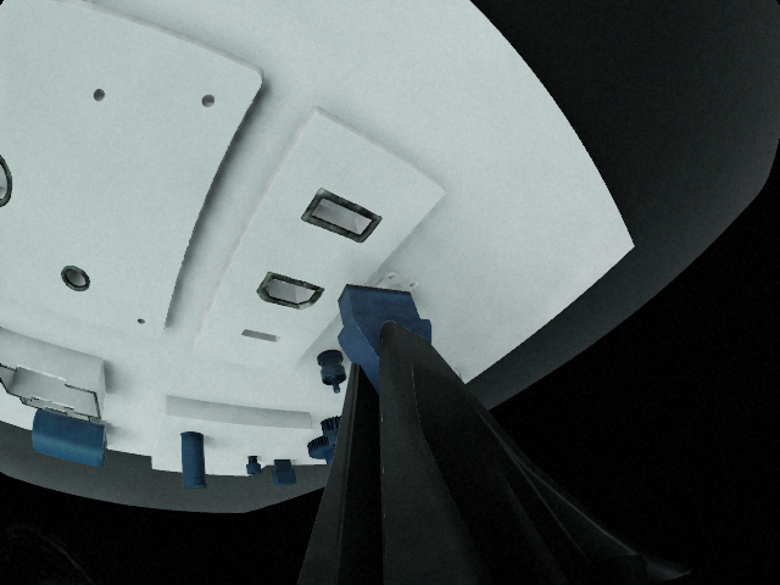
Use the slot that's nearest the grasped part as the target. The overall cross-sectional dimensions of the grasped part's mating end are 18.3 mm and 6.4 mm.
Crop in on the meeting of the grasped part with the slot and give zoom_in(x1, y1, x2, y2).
zoom_in(260, 160, 460, 360)
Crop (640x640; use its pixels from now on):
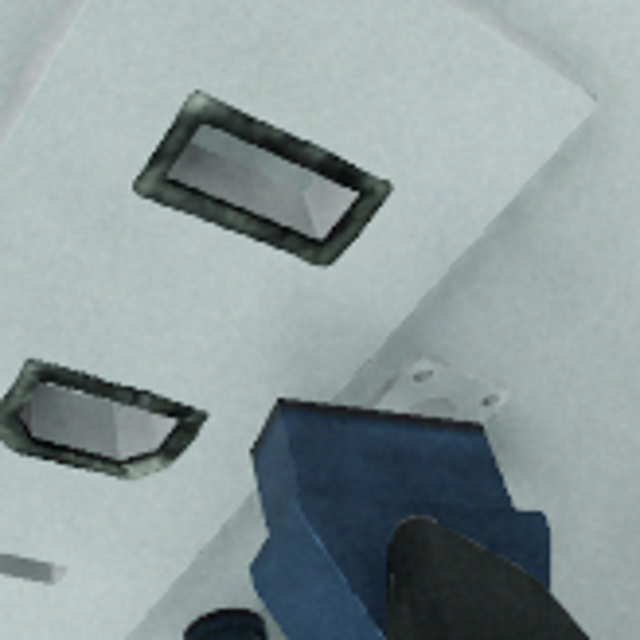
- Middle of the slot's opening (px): (266, 188)
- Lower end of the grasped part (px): (368, 437)
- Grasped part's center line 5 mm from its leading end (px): (384, 486)
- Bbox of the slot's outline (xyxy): [161, 121, 366, 248]
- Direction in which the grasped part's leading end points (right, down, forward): [-0.26, -0.76, 0.60]
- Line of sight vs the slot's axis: 37.2 degrees
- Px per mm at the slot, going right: 10.3
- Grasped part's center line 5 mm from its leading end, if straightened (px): (384, 485)
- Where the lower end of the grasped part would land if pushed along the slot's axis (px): (295, 207)
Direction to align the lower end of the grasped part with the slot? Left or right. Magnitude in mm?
2.2 mm left
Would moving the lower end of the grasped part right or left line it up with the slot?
Left
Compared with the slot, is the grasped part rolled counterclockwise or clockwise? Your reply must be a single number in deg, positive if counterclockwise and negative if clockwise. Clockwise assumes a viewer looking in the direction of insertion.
12.1
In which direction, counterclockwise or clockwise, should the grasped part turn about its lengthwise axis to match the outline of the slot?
Clockwise
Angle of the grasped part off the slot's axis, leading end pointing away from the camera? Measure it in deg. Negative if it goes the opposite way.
-1.6
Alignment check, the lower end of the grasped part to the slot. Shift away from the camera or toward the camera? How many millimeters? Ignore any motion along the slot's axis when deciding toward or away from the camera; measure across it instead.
3.4 mm toward
